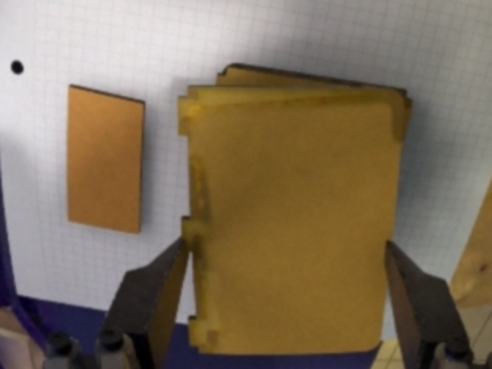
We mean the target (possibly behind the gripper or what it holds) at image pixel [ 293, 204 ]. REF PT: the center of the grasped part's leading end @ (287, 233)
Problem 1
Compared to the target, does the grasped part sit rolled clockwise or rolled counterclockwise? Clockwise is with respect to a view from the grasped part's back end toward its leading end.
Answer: counterclockwise
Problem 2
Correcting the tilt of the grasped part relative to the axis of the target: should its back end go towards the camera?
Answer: no
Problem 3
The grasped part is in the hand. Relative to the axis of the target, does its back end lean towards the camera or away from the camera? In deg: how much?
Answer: towards, 11°
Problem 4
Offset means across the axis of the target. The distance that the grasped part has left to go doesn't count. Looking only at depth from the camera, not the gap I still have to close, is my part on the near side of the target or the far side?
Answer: It's on the near side.
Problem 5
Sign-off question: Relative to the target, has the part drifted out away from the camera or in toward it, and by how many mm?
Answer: In toward the camera, 3 mm
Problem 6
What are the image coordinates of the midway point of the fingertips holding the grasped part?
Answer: (286, 241)
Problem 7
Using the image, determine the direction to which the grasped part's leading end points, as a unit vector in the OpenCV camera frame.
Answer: [-0.10, -0.16, 0.98]
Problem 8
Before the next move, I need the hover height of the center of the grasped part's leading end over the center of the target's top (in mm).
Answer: 24 mm
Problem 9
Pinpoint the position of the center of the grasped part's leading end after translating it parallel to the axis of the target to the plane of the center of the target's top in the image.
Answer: (285, 198)
